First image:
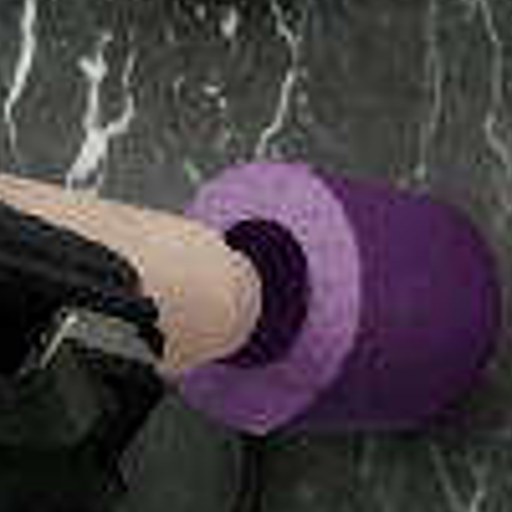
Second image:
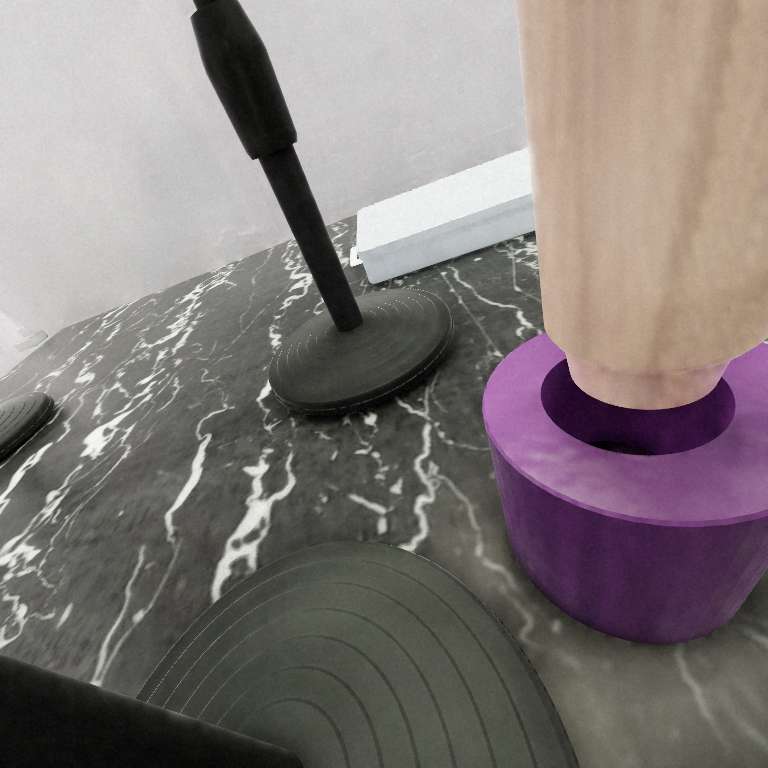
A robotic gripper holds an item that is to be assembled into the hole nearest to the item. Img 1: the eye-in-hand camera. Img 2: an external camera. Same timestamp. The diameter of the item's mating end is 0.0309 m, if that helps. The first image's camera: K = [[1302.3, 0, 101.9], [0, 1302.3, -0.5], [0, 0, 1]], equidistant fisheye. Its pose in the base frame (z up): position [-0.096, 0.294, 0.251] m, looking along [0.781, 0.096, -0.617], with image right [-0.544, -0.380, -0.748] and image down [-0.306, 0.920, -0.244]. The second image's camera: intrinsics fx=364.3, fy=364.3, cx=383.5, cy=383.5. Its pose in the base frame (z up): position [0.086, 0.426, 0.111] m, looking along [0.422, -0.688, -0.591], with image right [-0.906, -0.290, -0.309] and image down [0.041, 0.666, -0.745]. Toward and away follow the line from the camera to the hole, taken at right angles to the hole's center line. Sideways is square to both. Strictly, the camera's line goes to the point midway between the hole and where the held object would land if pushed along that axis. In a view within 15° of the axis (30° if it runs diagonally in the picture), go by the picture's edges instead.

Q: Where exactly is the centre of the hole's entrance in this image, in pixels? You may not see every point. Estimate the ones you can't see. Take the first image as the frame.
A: x=251, y=293
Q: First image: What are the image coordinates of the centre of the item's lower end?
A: x=223, y=303
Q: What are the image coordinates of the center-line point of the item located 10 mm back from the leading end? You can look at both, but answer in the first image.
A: x=188, y=297
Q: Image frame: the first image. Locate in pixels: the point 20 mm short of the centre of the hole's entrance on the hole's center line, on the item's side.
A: x=182, y=284
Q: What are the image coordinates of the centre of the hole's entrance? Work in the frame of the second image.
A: x=627, y=391
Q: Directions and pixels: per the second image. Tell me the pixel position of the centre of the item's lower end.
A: x=637, y=371
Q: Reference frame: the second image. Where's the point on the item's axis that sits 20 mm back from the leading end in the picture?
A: x=649, y=267
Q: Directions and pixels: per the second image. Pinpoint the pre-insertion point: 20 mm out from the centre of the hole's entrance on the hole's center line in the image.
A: x=637, y=304
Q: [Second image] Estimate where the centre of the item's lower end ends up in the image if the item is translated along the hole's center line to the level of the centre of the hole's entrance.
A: x=633, y=400
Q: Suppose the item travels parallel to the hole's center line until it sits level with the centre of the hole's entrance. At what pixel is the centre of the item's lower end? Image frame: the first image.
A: x=248, y=306
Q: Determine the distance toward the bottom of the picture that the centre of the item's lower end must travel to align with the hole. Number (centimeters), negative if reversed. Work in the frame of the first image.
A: -0.26
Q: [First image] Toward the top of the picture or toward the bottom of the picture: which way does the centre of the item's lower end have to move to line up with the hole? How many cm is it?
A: 0.26 cm up
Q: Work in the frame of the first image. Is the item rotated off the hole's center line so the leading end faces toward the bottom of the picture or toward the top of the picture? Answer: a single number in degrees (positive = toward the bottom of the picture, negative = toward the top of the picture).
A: 1
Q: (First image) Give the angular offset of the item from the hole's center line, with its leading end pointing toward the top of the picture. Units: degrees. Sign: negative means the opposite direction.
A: -1
